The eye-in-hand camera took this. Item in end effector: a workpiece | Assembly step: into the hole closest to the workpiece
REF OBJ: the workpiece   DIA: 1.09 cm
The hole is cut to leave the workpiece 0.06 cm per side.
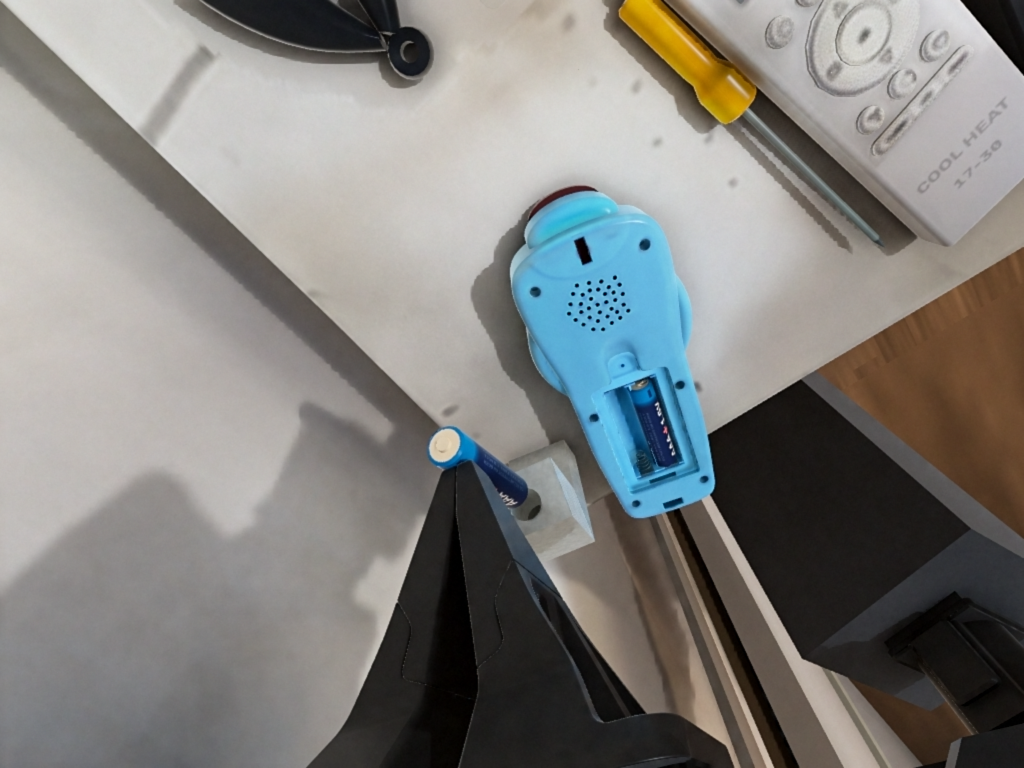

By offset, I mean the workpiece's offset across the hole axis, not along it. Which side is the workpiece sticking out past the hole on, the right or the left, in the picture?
right
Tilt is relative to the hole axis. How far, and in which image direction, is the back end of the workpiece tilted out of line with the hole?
4° to the left
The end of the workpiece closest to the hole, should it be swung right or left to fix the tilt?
It should be swung left.
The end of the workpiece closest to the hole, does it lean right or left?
It leans right.
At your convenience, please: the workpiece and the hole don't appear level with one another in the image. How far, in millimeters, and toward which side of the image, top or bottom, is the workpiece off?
Toward the bottom, 2.4 mm
